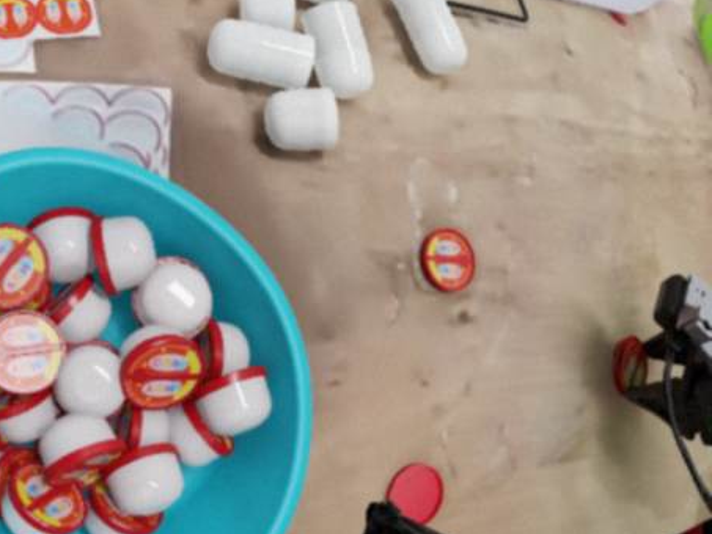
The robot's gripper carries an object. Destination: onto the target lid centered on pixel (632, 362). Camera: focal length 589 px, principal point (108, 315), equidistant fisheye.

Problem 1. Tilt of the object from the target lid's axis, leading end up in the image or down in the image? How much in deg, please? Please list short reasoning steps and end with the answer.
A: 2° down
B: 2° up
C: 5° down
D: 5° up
Leading end at (632, 370)
10 mm back along its center line: (641, 370)
If it were straight, that would be at (640, 370)
The difference has a component of 0.9 px down in the image
At about 1.11 px/mm, that's 0.9 / 1.11 = 0.8 mm
Its rear end leans asin(0.8 / 10) = 5° that way, so its leading end points up in the image
Answer: D
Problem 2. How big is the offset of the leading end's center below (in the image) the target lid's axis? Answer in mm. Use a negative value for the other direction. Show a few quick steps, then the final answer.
Leading end at (632, 370), target lid at (632, 362)
Gap along the axis ≈ 6.9 mm
Pushed straight on, it lands at (627, 370)
Its miss has a component of 7.8 px down in the image
Scale that way ≈ 1.08 px/mm
Offset = 7.8 / 1.08 = 7.2 mm
Answer: 7.2
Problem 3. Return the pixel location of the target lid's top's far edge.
(646, 361)
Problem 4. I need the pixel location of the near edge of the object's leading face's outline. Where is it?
(620, 371)
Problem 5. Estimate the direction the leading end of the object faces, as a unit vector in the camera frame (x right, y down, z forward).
[-0.14, 0.02, 0.99]
